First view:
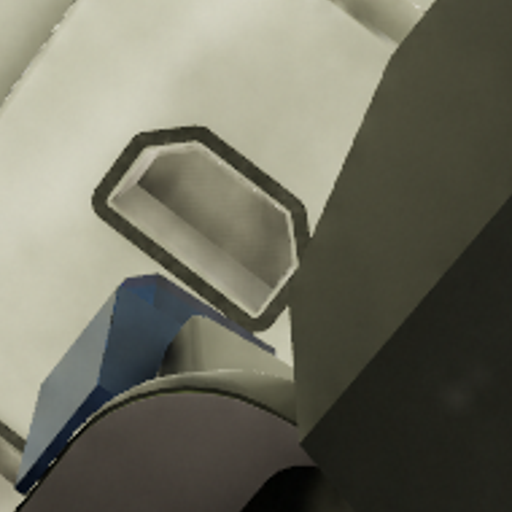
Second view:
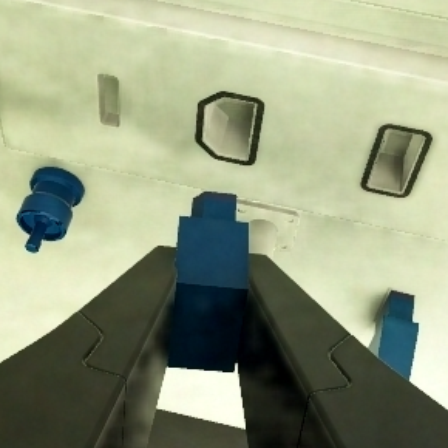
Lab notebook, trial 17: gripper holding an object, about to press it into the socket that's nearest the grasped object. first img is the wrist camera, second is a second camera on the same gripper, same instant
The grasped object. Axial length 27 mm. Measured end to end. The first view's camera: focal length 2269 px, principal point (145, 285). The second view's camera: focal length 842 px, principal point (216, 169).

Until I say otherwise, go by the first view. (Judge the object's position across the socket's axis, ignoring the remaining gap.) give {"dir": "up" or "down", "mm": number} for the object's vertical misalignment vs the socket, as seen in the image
{"dir": "down", "mm": 5.5}
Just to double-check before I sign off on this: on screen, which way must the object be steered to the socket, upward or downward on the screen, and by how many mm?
Upward, 5.5 mm
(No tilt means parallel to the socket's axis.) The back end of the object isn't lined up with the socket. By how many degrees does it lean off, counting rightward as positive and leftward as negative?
+6°
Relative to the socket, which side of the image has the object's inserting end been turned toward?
Left
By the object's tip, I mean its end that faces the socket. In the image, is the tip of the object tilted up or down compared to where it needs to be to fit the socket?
up
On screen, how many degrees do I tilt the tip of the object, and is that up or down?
16°, down
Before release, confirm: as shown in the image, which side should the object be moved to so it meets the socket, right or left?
Left
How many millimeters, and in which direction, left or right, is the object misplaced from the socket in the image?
3.8 mm, right
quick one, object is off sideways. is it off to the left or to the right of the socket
to the right
